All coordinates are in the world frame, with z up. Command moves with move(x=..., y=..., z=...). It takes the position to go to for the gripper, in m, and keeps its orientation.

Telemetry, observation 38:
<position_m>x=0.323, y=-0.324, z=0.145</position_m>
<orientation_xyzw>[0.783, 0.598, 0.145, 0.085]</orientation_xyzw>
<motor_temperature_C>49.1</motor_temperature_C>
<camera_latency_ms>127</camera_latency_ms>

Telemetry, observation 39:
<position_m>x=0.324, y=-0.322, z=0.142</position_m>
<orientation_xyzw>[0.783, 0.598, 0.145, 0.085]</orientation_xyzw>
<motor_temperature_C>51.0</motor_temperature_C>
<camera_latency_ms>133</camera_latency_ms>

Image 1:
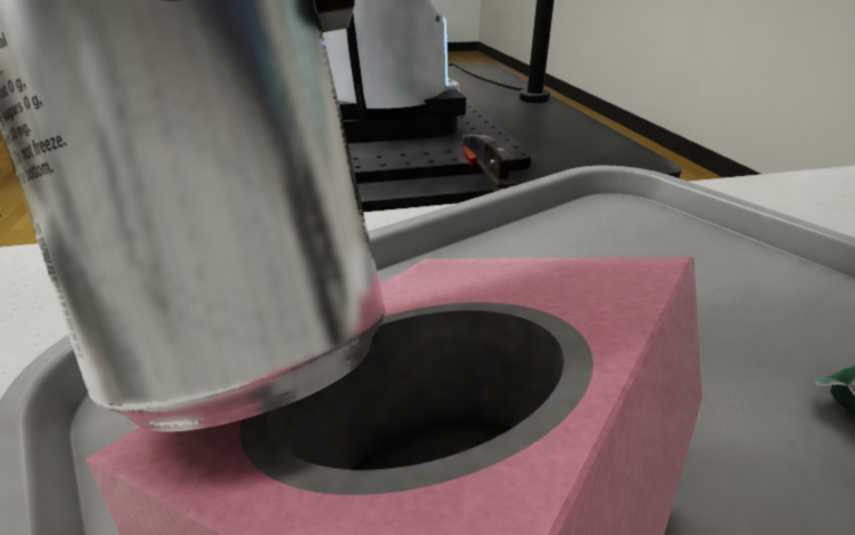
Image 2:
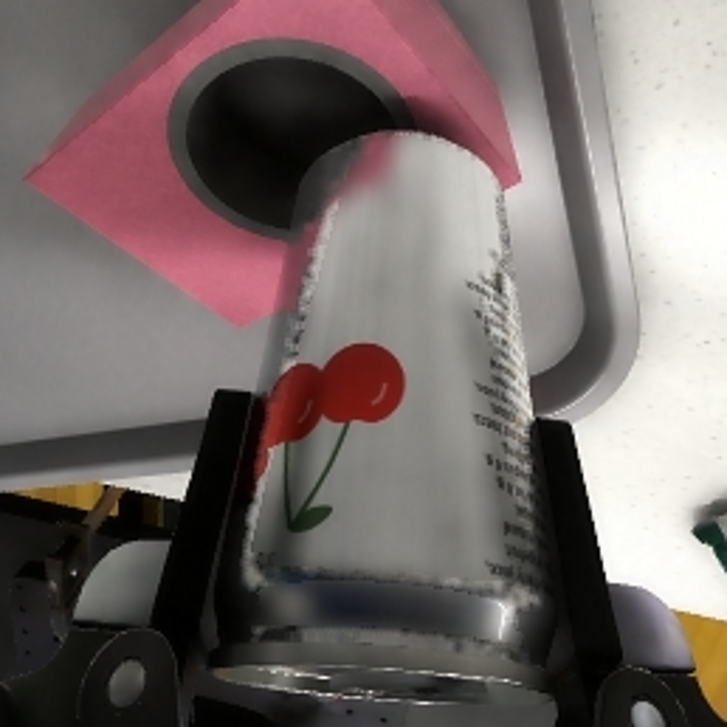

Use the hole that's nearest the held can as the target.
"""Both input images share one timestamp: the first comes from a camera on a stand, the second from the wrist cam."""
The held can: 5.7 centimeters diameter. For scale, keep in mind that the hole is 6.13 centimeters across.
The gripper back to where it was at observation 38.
move(x=0.323, y=-0.324, z=0.145)
